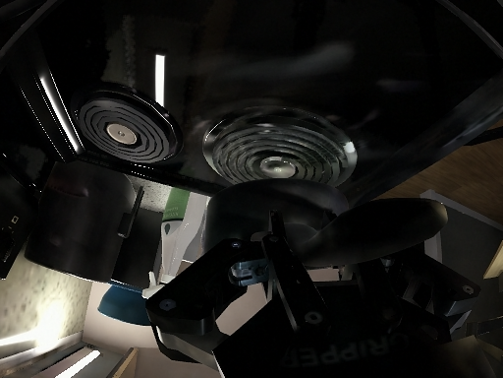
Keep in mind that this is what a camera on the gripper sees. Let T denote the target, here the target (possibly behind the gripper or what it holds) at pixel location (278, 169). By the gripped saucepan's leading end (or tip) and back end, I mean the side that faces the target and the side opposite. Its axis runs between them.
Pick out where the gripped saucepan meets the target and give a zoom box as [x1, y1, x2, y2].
[130, 60, 410, 340]
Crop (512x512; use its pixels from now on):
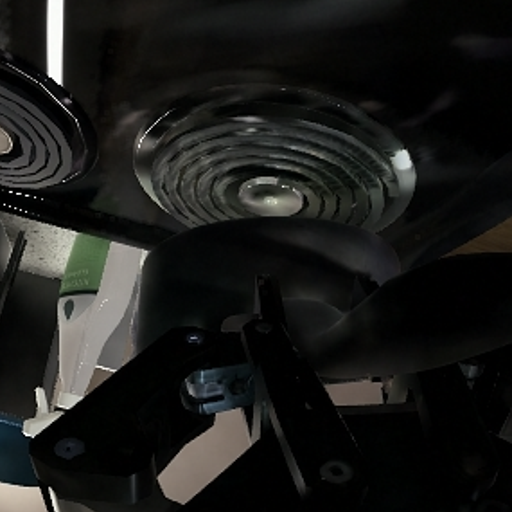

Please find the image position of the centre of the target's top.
(271, 200)

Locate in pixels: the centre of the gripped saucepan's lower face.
(270, 261)

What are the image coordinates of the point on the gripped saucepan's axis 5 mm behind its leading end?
(270, 268)

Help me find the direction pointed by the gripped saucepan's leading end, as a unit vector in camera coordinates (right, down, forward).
[0.01, -0.93, 0.37]

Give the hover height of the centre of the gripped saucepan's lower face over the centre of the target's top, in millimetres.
43.4

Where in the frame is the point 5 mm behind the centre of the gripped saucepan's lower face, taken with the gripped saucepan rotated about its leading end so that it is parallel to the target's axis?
(269, 267)

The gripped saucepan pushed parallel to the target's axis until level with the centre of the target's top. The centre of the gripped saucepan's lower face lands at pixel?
(276, 209)

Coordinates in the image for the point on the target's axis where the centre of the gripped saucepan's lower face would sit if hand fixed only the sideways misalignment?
(265, 253)

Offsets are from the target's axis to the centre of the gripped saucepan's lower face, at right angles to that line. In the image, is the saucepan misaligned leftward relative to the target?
No

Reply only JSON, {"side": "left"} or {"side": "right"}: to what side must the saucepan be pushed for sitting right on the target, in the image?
{"side": "left"}

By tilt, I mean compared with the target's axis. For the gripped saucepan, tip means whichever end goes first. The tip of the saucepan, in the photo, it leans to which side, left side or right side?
left

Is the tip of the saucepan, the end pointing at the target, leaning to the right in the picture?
No

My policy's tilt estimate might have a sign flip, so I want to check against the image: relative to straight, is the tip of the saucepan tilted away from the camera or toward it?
The tip is tilted toward the camera.

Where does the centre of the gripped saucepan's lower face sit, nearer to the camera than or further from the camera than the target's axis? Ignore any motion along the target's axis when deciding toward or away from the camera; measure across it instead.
further
